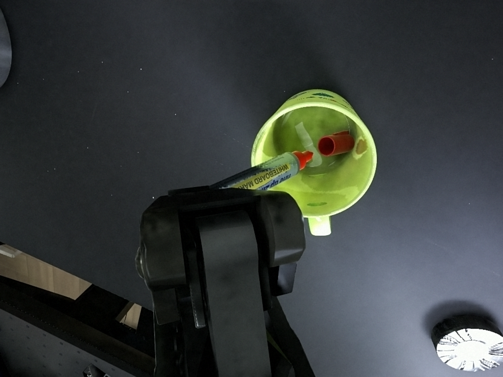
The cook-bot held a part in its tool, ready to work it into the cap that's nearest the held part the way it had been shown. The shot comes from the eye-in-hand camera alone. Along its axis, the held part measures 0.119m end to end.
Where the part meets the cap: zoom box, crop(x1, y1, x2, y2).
crop(280, 110, 380, 210)
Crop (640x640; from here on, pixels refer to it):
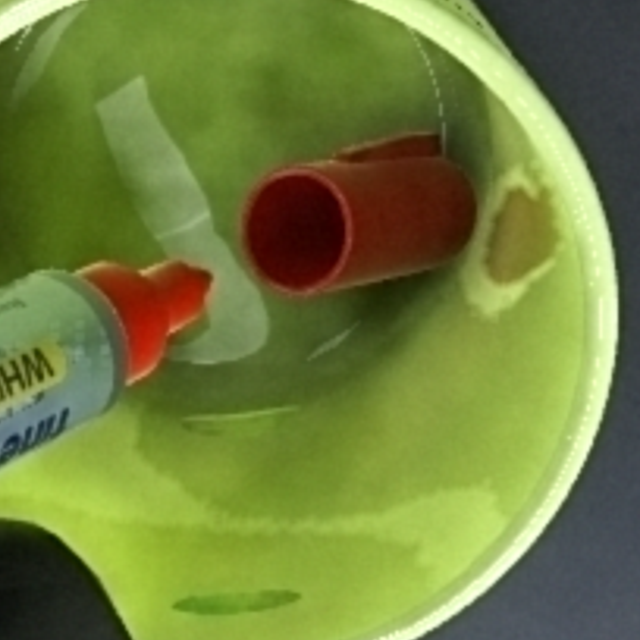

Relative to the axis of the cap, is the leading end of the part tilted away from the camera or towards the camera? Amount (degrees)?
Towards, 2 deg

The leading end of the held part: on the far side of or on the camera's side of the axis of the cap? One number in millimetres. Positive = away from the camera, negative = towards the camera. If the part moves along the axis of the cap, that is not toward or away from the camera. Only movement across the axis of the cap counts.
-7.5

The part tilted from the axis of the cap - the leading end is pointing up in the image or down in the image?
Up

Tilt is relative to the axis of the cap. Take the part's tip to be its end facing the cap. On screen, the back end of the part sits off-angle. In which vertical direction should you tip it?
Up

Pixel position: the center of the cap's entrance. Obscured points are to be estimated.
[295, 231]

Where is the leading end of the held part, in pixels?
[209, 276]

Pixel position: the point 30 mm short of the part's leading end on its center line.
[49, 353]

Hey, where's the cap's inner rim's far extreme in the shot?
[248, 239]

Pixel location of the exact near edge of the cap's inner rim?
[344, 222]

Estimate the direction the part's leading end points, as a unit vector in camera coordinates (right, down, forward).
[0.72, -0.36, 0.59]

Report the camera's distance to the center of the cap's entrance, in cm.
25.3 cm

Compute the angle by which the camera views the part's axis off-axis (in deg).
40 deg

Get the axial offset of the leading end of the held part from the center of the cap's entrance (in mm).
30.5 mm

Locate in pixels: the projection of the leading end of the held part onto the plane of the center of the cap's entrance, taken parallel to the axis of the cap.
[347, 252]

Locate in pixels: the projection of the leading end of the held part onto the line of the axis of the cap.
[155, 252]
